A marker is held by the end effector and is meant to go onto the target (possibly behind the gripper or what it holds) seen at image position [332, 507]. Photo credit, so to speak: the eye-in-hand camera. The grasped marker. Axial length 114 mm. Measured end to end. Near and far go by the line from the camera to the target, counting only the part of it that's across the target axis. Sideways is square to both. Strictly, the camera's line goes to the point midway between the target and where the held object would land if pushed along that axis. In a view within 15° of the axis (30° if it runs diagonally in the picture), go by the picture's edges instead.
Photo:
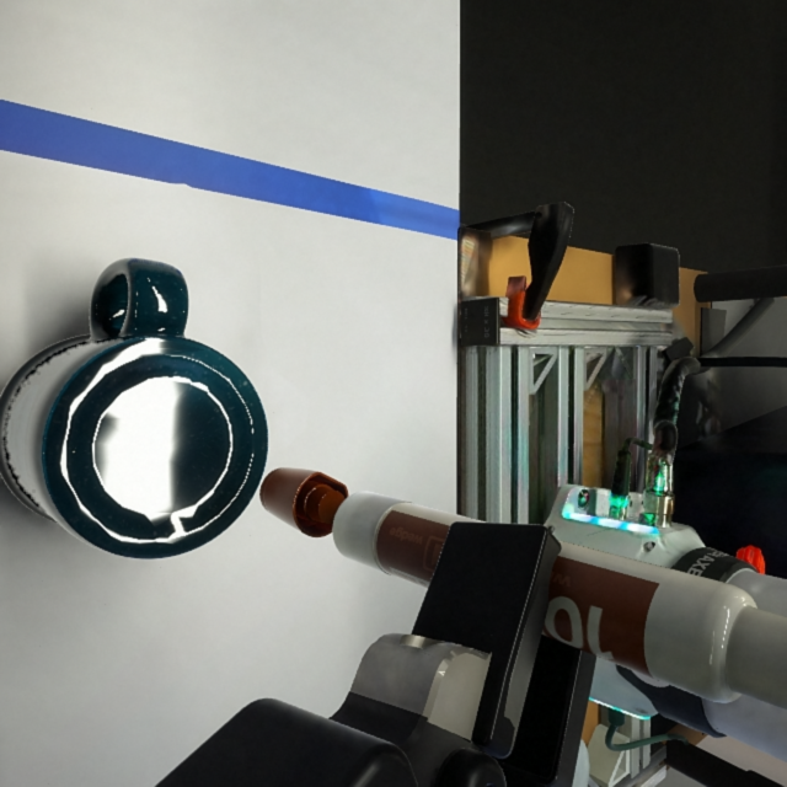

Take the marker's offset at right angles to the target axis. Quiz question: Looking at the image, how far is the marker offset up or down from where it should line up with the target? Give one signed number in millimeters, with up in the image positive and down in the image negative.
-2.1 mm

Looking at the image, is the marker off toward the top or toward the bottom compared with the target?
It's off toward the bottom of the image.

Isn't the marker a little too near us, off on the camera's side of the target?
No

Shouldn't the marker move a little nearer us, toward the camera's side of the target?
Yes

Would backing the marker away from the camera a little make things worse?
Yes
